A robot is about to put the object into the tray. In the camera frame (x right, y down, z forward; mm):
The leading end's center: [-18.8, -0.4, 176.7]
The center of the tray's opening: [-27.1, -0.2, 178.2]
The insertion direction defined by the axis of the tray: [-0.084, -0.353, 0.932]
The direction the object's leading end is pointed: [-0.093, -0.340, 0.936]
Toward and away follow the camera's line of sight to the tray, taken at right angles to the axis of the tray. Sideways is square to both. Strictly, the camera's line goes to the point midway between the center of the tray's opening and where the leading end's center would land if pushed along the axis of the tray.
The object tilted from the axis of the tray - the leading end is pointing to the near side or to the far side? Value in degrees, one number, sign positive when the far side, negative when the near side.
1
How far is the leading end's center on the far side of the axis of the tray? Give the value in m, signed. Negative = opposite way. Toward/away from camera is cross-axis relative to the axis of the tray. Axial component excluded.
-0.002
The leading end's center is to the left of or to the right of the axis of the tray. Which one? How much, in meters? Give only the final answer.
0.008 m right
